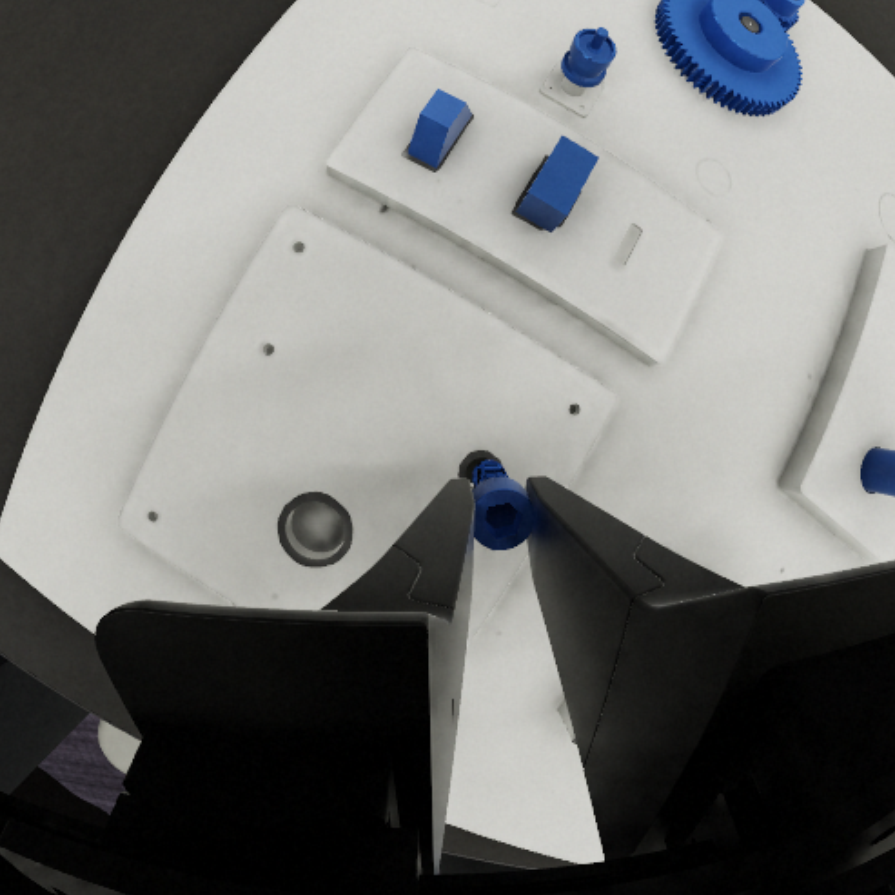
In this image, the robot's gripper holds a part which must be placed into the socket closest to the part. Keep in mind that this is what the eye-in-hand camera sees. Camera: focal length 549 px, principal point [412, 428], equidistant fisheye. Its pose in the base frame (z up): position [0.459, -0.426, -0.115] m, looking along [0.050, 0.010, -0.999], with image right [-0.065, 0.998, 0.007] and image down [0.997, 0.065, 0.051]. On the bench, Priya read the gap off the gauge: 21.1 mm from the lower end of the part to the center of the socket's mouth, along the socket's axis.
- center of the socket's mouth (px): [481, 473]
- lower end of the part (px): [488, 475]
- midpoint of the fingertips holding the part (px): [490, 501]
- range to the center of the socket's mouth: 15.3 cm
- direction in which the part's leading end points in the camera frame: [0.04, -0.22, 0.98]

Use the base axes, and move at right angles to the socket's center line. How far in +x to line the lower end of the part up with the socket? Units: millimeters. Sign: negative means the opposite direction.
2

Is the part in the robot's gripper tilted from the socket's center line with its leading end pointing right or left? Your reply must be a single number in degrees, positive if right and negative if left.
3

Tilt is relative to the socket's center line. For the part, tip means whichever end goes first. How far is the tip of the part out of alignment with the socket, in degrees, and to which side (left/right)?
3 degrees, right

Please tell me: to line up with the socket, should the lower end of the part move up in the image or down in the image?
down

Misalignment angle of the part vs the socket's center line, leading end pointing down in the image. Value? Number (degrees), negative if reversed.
-10

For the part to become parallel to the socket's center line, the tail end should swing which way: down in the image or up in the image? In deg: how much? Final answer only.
up, 10°

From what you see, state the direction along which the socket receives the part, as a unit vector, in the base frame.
[0.00, 0.00, -1.00]

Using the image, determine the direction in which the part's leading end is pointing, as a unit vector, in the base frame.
[-0.17, 0.04, -0.98]

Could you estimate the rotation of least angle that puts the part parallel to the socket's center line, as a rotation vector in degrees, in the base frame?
[-2, -10, 0]
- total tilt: 10°
